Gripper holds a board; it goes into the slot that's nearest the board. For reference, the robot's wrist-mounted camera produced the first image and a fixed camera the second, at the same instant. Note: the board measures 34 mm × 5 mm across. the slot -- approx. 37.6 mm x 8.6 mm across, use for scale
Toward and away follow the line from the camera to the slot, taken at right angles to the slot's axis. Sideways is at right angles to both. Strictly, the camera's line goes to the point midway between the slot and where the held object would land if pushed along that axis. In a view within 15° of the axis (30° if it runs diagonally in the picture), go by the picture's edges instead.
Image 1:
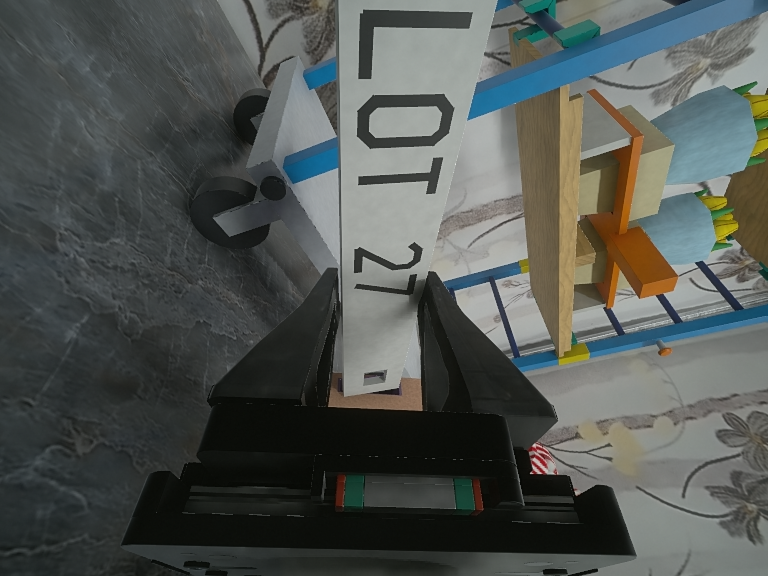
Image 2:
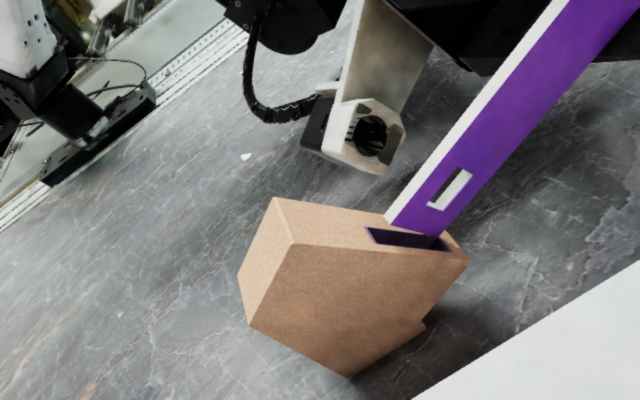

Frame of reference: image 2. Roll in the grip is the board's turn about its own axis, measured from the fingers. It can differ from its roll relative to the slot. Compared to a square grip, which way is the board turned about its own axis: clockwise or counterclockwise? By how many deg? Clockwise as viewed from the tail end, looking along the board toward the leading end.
Counterclockwise, 12°
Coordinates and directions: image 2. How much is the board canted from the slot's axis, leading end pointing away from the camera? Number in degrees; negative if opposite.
-10
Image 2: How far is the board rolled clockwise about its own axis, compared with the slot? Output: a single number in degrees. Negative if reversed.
-9
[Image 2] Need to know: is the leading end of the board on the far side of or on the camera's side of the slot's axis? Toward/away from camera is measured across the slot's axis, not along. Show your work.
Image 2: leading end at (412, 227), slot at (410, 240)
Image 1: leading end at (370, 388), slot at (370, 386)
Let g be the gap along the axis, d the offset away from image 2's camera, and s the offset to the right in image 2
s ≈ -2.0 mm
In image 2 it looks 4.2 mm out along the axis: 0.9 g + 0.44 d = 4.2
In image 1 it looks -0.8 mm out along the axis: 0.5 g - 0.78 d + 0.38 s = -0.8
Solving: g = 3.5 mm, d = 2.3 mm
So: Far side
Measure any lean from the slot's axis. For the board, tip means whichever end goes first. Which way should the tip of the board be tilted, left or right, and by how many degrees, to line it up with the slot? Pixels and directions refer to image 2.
Right, 4 degrees
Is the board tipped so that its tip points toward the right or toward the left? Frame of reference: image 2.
Its tip points toward the left.
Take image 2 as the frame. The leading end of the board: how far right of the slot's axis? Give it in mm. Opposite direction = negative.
-2.0
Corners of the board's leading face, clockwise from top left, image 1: (342, 389), (396, 380), (398, 388), (343, 397)
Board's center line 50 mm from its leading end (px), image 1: (375, 347)
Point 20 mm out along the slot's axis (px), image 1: (377, 371)
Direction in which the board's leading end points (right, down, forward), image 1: [-0.08, 0.62, 0.78]
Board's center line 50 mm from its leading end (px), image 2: (505, 116)
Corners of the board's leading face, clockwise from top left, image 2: (382, 216), (430, 229), (438, 237), (390, 225)
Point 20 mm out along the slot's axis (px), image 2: (440, 198)
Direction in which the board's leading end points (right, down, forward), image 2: [-0.54, 0.77, 0.33]
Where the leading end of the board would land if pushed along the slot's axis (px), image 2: (407, 234)
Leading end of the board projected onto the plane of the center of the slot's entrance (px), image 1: (369, 391)
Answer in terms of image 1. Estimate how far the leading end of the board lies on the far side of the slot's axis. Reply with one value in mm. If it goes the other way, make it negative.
-2.9
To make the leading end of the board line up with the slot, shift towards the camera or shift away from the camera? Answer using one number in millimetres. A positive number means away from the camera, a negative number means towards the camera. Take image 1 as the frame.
2.9
